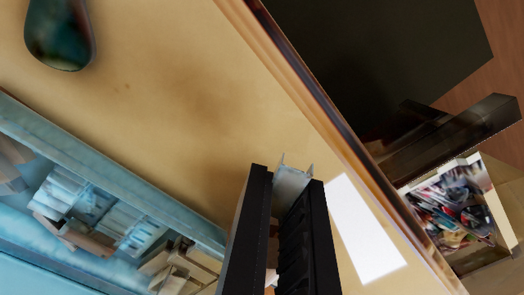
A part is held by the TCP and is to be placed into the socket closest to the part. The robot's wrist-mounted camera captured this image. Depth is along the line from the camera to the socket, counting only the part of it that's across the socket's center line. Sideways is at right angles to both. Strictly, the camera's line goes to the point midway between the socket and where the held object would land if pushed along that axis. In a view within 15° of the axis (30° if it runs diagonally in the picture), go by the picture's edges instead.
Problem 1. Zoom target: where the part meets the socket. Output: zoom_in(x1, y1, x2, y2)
zoom_in(200, 160, 310, 270)
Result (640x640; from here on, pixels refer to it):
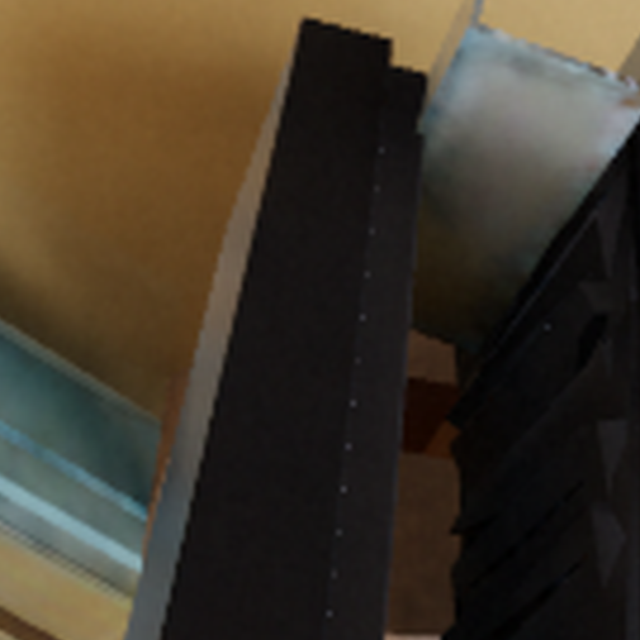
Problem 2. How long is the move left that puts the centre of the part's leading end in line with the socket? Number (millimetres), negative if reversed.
-4.3
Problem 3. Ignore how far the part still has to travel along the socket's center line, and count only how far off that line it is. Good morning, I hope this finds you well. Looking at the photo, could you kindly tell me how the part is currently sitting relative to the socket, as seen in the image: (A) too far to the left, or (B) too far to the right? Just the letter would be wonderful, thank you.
A
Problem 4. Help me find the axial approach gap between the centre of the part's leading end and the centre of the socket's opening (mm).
18.7
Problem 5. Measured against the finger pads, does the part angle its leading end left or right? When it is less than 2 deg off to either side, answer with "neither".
neither
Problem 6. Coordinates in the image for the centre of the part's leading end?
(411, 293)
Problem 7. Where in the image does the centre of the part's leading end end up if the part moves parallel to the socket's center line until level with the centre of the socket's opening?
(353, 399)
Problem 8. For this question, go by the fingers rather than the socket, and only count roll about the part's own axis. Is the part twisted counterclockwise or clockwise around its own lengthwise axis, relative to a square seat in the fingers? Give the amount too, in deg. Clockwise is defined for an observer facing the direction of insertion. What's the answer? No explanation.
7.0 deg clockwise
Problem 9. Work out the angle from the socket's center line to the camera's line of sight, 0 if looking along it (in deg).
29.9
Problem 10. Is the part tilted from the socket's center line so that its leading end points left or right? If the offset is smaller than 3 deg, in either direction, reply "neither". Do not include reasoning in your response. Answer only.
neither
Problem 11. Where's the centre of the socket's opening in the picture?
(401, 412)
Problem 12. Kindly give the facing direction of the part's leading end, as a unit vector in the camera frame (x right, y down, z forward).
[-0.26, 0.70, 0.66]
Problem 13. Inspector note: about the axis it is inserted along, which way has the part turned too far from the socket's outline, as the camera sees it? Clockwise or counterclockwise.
clockwise
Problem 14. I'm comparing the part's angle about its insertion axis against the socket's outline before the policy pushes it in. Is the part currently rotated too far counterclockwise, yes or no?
No.
